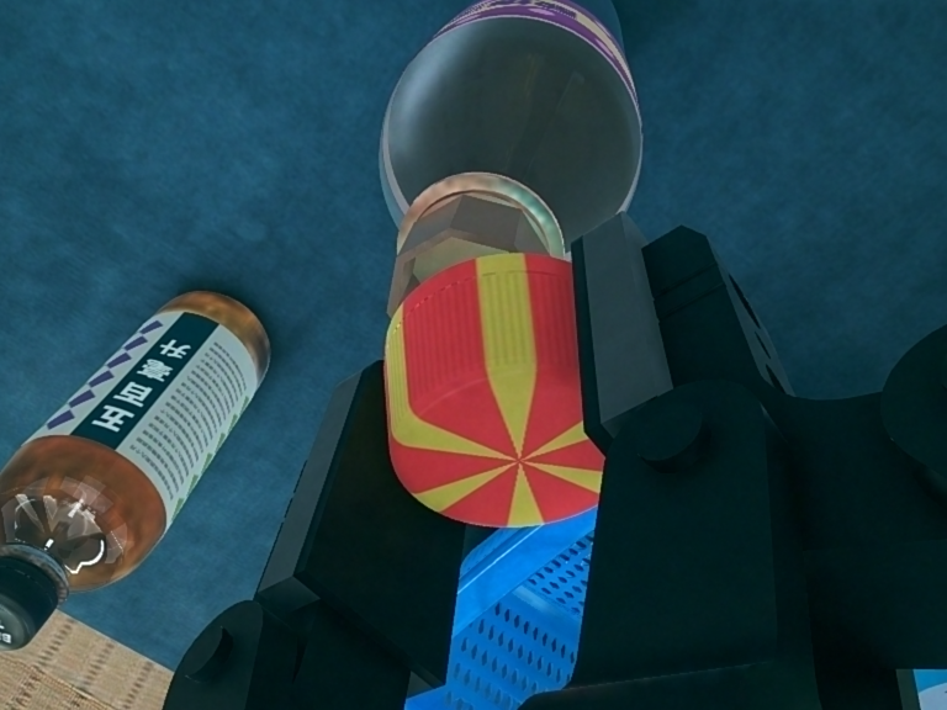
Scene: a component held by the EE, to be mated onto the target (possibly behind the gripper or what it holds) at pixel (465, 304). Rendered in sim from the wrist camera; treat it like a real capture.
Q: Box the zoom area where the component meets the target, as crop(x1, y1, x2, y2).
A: crop(300, 60, 770, 530)
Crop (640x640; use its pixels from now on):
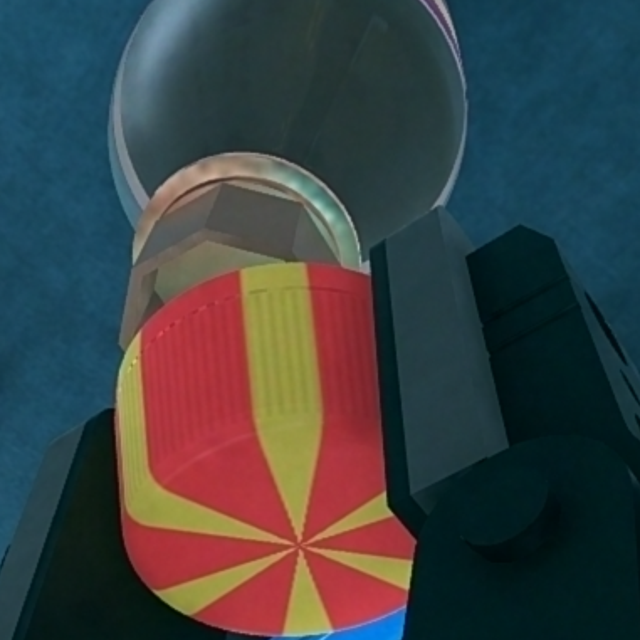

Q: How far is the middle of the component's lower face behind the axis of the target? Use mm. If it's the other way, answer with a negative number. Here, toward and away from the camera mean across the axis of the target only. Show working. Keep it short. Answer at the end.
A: Leading end at (284, 395), target at (225, 332)
Gap along the axis ≈ 23.4 mm
Pushed straight on, it lands at (303, 288)
Its miss has a component of 61.2 px toward the viewer
Scale that way ≈ 7.73 px/mm
Offset = 61.2 / 7.73 = 7.9 mm
Answer: -7.9

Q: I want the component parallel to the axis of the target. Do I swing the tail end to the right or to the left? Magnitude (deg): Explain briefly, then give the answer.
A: Leading end at (284, 395)
10 mm back along its center line: (292, 473)
If it were straight, that would be at (273, 454)
The difference has a component of 23.6 px to the right
At about 11.43 px/mm, that's 23.6 / 11.43 = 2.1 mm
Its tail end leans asin(2.1 / 10) = 12° that way, so its leading end points to the left
Answer: 12° left

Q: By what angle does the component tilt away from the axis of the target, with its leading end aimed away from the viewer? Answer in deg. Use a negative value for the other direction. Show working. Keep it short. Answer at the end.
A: Leading end at (284, 395)
10 mm back along its center line: (292, 473)
If it were straight, that would be at (273, 454)
The difference has a component of 16.8 px away from the viewer
At about 9.36 px/mm, that's 16.8 / 9.36 = 1.8 mm
Its tail end leans asin(1.8 / 10) = 10° that way, so its leading end points toward the viewer
Answer: -10
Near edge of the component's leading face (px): (328, 262)
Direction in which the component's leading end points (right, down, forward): [-0.04, -0.70, 0.72]
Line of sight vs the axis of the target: 29°
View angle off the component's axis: 44°
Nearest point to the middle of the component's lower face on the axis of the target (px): (192, 443)
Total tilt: 16°
